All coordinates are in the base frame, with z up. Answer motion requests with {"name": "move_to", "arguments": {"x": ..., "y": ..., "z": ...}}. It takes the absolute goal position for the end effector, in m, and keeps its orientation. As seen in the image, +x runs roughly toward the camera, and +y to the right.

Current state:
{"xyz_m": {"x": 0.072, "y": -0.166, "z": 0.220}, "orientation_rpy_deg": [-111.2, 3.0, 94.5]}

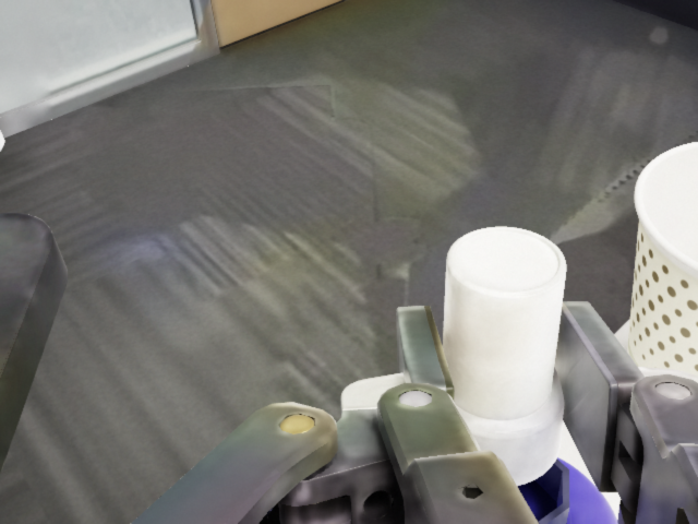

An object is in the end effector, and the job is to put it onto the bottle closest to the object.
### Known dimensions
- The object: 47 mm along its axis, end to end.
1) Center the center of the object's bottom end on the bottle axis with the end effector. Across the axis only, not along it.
{"name": "move_to", "arguments": {"x": 0.081, "y": -0.161, "z": 0.220}}

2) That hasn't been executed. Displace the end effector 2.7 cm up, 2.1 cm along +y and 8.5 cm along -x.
{"name": "move_to", "arguments": {"x": -0.013, "y": -0.145, "z": 0.247}}

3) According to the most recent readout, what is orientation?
[-111.2, 3.0, 94.5]
